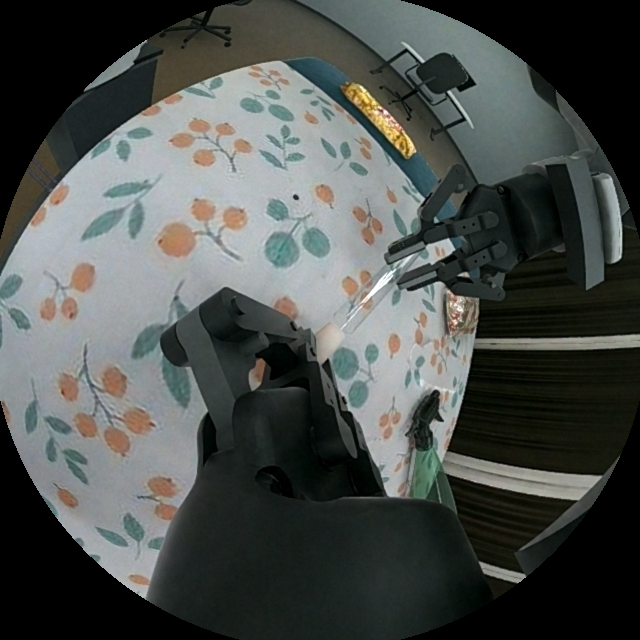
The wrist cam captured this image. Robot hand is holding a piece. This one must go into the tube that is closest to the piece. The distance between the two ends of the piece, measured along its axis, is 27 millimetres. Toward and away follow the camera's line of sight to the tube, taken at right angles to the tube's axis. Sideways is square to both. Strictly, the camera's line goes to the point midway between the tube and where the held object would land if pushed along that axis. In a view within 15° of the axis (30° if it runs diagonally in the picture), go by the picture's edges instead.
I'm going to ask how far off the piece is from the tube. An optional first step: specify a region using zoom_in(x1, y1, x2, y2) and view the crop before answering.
zoom_in(280, 300, 380, 400)
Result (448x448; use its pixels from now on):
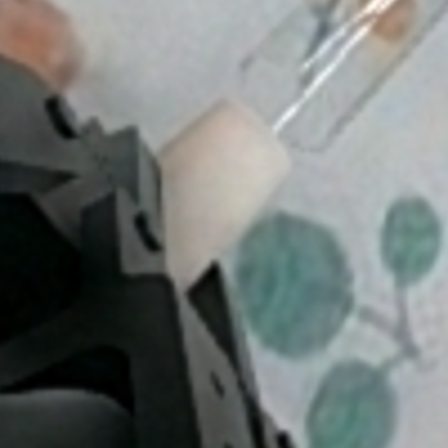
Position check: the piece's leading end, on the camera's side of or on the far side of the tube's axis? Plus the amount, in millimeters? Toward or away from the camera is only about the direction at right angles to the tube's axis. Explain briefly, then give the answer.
Leading end at [255, 135], tube at [283, 104]
Gap along the axis ≈ 5.8 mm
Pushed straight in, it lands at [277, 112]
Its miss has a component of 10.6 px away from the camera
Scale that way ≈ 3.33 px/mm
Offset = 10.6 / 3.33 = 3.2 mm
=> Far side, 3.2 mm
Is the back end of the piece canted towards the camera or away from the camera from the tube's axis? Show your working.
If it were straight, the piece would be seen about 60° from end-on
It's seen about 72° from end-on
Its back end leans 72 - 60 = 12° away from the camera, so its leading end points towards the camera
=> Away
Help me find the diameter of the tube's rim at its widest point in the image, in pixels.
109 px
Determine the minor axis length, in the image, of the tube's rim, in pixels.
59 px
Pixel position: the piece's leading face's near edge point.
[266, 123]
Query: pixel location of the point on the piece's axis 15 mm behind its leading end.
[188, 200]
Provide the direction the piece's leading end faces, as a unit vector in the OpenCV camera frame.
[0.70, -0.66, 0.28]
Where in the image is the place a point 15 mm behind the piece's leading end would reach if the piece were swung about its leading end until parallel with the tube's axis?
[195, 196]
